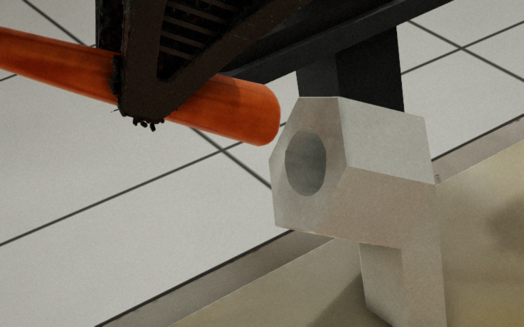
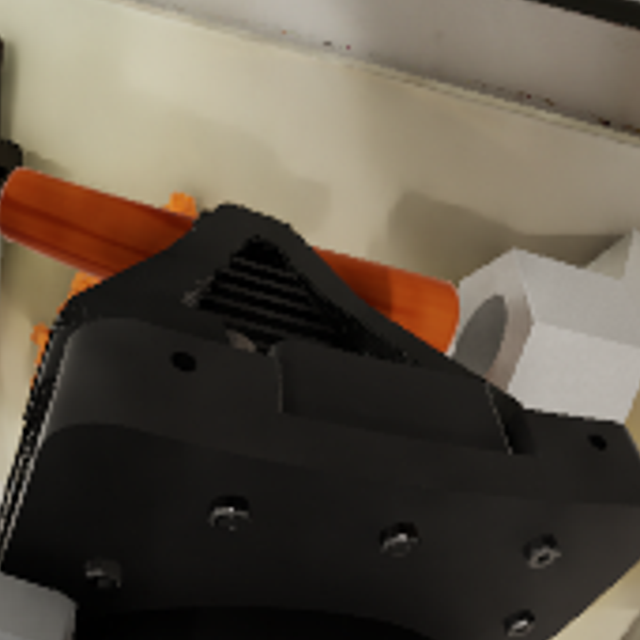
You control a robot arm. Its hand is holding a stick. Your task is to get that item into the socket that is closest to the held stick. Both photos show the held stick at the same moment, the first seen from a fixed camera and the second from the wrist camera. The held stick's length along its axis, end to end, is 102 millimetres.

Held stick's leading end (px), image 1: (268, 118)
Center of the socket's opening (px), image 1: (305, 162)
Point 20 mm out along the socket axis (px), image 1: (255, 151)
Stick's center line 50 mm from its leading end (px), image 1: (135, 83)
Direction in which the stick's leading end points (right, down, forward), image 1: [0.85, 0.21, 0.48]
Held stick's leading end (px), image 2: (439, 338)
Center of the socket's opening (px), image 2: (475, 348)
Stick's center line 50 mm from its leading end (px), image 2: (232, 279)
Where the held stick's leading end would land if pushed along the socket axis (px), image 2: (498, 354)
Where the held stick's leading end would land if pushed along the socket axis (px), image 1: (308, 127)
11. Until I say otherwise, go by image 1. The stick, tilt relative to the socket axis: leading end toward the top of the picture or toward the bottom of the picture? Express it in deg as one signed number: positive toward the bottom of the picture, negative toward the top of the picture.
1
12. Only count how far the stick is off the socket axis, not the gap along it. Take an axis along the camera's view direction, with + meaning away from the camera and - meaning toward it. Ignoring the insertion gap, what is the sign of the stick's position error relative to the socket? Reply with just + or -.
+
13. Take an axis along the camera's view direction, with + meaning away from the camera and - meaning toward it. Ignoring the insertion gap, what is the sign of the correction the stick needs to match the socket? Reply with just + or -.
-
